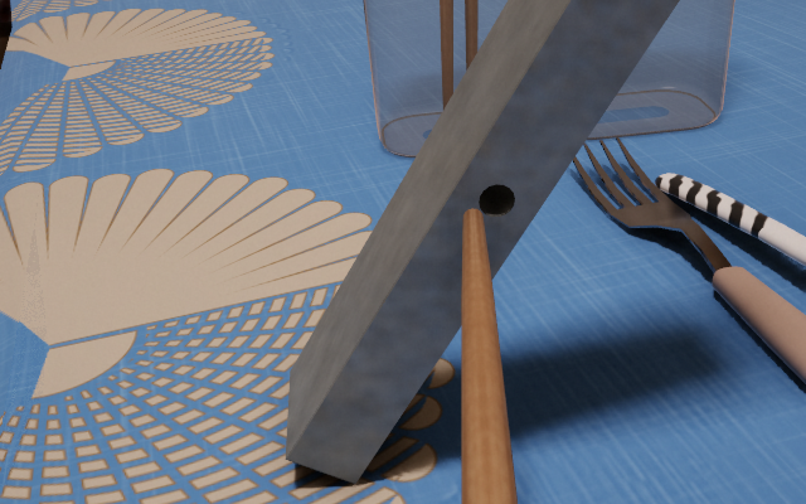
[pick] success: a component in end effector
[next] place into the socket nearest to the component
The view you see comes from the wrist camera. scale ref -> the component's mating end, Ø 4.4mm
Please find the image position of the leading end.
(473, 216)
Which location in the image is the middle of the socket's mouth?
(496, 201)
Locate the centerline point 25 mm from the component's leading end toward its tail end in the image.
(476, 274)
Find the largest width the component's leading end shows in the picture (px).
21 px
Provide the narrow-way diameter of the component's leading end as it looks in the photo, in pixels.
19 px
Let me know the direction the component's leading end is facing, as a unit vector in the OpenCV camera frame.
[0.05, -0.40, 0.91]
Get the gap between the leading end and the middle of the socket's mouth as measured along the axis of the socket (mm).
5 mm
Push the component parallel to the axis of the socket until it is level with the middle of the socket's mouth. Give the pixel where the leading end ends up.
(469, 204)
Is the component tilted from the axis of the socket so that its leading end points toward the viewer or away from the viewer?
Away
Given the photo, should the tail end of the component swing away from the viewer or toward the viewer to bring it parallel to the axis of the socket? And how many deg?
Away, 7 degrees
